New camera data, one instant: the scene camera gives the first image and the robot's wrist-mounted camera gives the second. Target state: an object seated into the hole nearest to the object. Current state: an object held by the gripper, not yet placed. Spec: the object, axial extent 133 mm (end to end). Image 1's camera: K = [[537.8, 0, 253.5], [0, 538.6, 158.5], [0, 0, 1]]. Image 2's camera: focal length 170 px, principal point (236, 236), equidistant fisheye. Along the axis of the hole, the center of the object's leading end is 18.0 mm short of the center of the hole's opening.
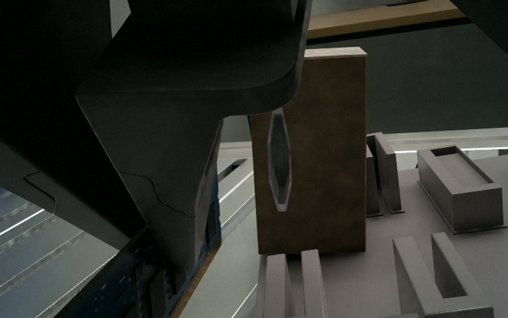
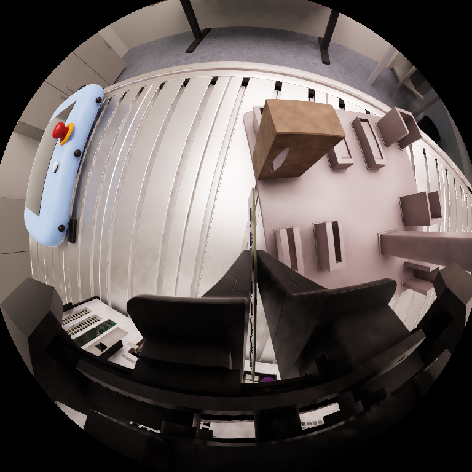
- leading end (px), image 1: (217, 201)
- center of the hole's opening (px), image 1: (279, 160)
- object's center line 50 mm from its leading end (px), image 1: (164, 272)
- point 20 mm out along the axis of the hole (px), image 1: (278, 179)
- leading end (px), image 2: (250, 194)
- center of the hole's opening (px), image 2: (278, 162)
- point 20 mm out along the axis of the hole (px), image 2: (284, 191)
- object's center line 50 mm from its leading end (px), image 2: (252, 272)
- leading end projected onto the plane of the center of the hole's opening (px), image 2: (246, 169)
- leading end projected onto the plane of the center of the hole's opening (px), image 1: (223, 182)
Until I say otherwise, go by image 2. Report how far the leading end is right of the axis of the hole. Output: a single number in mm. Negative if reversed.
-22
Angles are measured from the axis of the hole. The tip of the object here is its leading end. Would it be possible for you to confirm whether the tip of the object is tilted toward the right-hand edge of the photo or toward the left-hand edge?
It is tilted toward the right-hand edge.
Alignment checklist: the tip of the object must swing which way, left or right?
left
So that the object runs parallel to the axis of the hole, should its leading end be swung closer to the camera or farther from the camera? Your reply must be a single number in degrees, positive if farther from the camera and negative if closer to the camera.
-4
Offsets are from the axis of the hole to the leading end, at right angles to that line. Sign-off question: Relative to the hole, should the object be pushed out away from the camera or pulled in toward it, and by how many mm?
In toward the camera, 3 mm
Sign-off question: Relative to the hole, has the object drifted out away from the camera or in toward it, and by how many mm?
Out away from the camera, 3 mm
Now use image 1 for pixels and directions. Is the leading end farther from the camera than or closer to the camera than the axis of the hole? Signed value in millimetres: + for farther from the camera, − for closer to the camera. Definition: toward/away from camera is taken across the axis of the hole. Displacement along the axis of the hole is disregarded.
13
